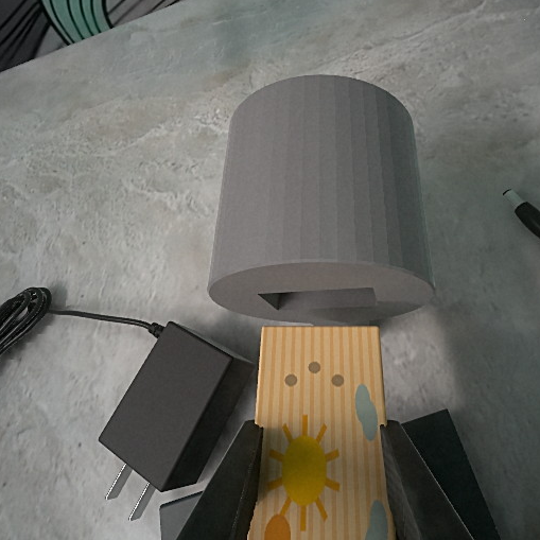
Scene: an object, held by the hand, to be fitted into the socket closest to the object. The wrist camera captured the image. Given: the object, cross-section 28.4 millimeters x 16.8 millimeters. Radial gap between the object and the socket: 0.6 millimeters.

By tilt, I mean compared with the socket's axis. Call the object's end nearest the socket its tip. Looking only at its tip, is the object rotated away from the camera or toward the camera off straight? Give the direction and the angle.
Away from the camera, 4.3°
